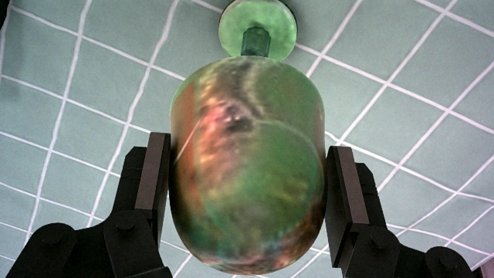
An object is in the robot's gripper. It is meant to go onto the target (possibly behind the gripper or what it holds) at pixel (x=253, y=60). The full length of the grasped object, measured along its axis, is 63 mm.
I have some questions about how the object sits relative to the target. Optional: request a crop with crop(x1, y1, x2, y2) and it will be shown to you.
crop(150, 20, 360, 230)
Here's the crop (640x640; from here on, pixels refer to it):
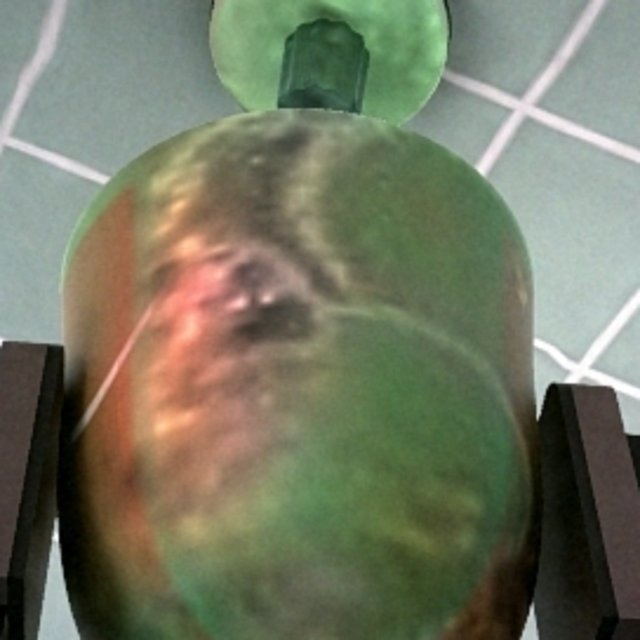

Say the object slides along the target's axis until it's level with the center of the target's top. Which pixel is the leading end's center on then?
(323, 102)

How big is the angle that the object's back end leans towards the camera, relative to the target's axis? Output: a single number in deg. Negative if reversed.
-1

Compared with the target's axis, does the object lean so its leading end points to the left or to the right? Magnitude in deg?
left, 5°

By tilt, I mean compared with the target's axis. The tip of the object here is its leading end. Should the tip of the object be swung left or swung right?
It should be swung right.

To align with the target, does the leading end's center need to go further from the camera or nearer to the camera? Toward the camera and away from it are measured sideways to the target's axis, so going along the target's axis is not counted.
further

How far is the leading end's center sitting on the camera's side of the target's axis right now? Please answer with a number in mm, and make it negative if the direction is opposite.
3.5

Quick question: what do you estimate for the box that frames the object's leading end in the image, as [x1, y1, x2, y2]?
[61, 102, 533, 460]

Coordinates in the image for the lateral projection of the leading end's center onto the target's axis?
(290, 319)

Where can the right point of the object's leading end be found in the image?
(528, 316)

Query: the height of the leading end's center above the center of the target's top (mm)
46.6 mm

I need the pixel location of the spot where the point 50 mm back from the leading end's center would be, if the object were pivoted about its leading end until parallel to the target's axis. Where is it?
(256, 596)

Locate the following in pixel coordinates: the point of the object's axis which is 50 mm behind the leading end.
(299, 606)

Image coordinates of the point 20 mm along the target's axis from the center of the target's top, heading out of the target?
(307, 199)

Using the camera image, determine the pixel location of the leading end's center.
(297, 298)

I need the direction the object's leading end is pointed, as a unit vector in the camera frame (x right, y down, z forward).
[0.00, -0.68, 0.73]
